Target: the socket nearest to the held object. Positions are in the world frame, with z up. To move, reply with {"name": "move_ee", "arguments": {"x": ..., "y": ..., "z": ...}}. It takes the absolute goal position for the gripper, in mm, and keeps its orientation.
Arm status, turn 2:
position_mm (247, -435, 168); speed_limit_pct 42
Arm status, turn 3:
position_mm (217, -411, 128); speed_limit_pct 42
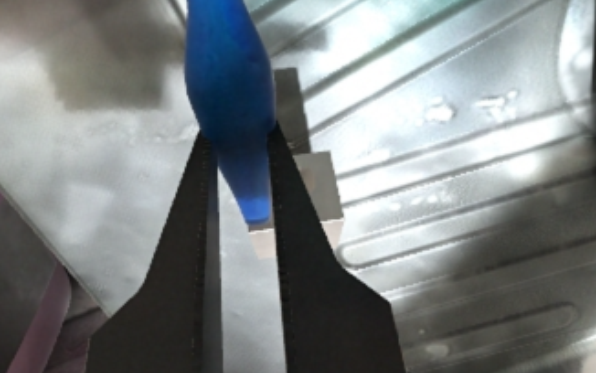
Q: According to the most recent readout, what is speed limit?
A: 42%

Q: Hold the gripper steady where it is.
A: {"name": "move_ee", "arguments": {"x": 217, "y": -411, "z": 128}}
